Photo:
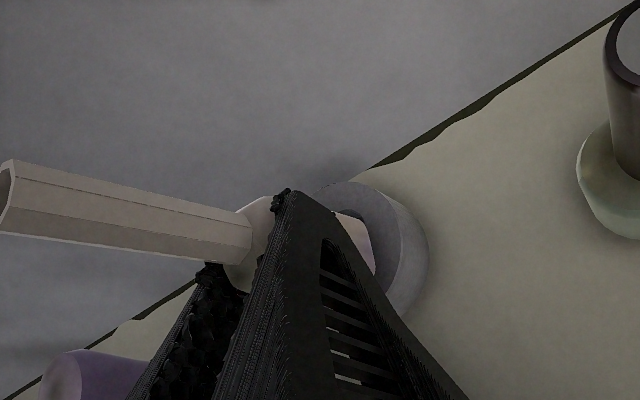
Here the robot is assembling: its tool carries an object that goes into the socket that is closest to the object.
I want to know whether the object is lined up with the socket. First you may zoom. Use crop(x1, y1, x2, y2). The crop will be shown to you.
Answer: crop(100, 40, 460, 400)
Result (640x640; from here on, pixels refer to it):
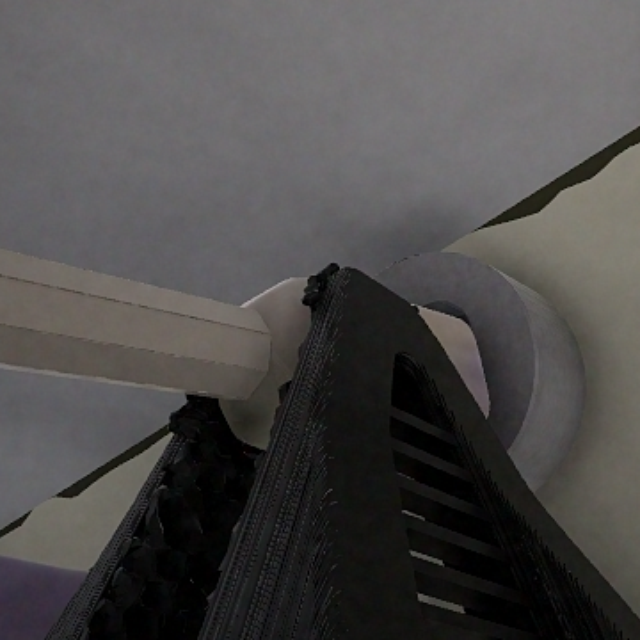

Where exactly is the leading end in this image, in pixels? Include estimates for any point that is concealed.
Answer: [438, 391]

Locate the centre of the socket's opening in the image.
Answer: [419, 373]

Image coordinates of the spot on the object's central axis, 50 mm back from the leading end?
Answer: [192, 345]

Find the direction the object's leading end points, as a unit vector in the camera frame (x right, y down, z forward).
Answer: [0.65, 0.21, 0.73]

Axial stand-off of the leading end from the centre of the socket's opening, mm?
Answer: 2.5 mm

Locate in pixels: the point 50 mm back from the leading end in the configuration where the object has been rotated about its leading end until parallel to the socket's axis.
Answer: [224, 328]

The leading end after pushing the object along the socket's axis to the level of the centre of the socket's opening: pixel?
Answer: [446, 394]

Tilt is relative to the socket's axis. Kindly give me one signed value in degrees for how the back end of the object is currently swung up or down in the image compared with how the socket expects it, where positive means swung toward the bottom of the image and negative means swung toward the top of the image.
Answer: +3.7°

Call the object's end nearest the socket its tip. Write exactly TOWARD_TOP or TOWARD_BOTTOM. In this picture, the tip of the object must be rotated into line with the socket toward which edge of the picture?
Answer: TOWARD_BOTTOM

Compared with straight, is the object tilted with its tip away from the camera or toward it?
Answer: It's tilted with its tip toward the camera.

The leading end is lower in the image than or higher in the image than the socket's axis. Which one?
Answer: lower

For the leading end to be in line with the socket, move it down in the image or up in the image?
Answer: up

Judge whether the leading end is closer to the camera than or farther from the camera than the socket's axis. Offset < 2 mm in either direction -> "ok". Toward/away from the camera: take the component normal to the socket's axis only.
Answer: closer
